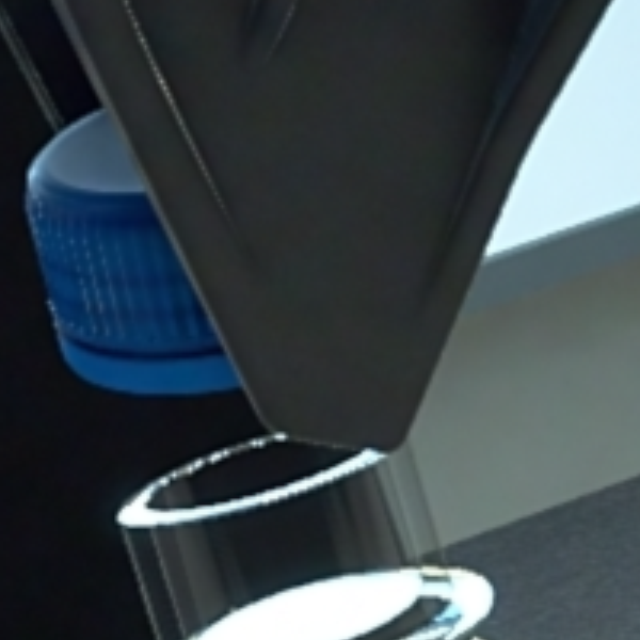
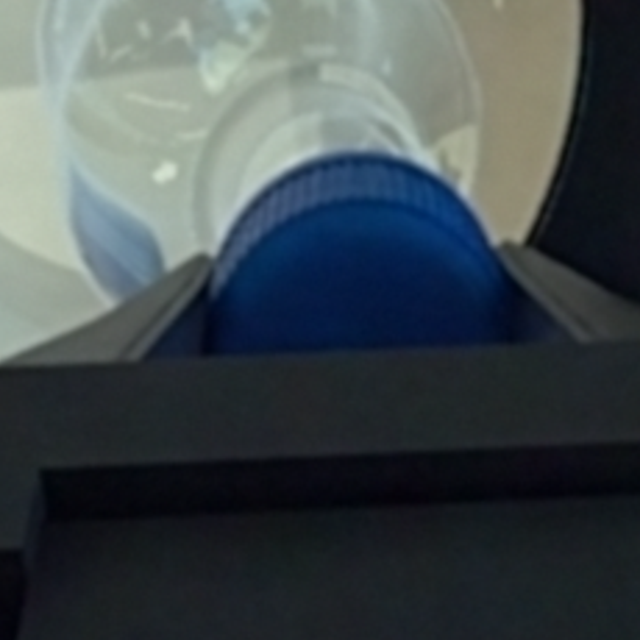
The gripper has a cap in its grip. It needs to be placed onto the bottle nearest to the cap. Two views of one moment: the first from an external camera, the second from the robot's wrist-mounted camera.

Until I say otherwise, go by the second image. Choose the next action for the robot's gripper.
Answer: Tilt the cap's tail end 14 deg right, pivoting on its leading end. Move the cap 2.7 mm right and 2.0 mm up in the image. Then push it straight on.
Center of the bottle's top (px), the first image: [261, 467]
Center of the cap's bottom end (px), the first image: [244, 309]
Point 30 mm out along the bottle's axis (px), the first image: [162, 138]
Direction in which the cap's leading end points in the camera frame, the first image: [0.21, 0.86, 0.47]
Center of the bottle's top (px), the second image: [346, 233]
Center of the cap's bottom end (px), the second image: [355, 301]
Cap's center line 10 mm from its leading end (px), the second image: [357, 342]
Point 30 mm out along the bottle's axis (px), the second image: [424, 340]
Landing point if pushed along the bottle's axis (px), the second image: [324, 253]
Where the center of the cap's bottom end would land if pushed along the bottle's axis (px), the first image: [290, 464]

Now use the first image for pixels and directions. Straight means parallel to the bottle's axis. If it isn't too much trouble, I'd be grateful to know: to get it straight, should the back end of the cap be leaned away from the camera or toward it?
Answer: Away

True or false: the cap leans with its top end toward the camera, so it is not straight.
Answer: True

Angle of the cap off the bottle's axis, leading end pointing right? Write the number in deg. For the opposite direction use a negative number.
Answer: -3

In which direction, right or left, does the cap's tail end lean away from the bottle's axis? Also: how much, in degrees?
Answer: 3 deg right
